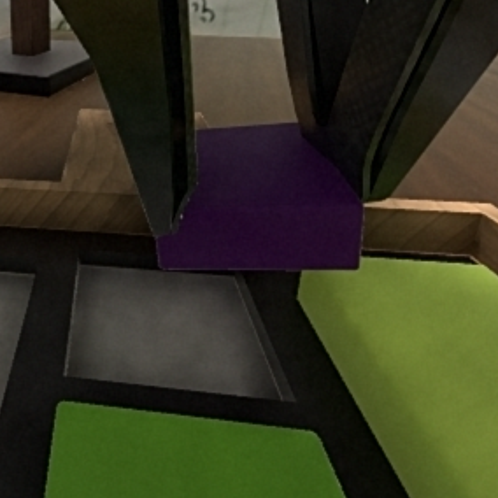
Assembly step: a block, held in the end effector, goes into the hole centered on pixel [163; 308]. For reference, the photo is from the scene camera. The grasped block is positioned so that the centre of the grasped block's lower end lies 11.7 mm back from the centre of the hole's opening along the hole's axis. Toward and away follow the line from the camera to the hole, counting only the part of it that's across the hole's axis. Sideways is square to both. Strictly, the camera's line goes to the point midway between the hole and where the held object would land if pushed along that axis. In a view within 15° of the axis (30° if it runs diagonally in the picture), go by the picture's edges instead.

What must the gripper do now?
Swing the block's tail end 7 deg right and 8 deg to the far side, pivoting on its lower end. Twist it 5 deg counterclockwise, as seen from its tail end. Move the block 10.3 mm left and 13.4 mm to the near side. Then slide it straight in.
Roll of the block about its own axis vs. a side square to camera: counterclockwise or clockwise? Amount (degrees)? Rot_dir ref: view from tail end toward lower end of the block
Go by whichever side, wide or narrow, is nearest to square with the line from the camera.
8 deg counterclockwise
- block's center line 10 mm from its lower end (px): (236, 166)
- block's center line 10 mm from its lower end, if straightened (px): (245, 163)
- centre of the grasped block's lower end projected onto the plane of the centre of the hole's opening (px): (231, 273)
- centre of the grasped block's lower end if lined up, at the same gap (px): (168, 246)
